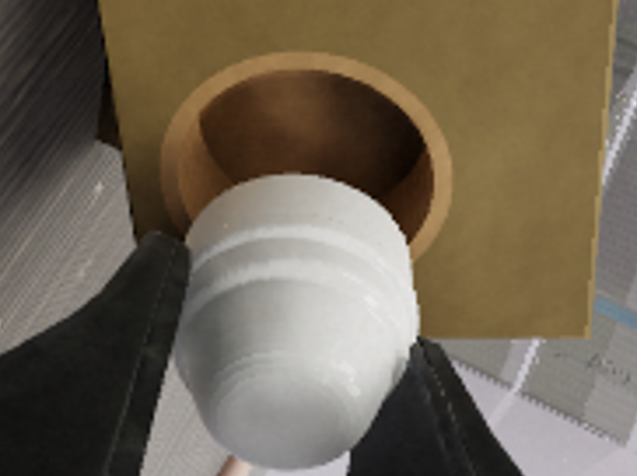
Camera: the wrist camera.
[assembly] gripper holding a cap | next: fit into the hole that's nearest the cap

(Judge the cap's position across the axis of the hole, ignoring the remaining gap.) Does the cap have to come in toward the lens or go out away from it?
in
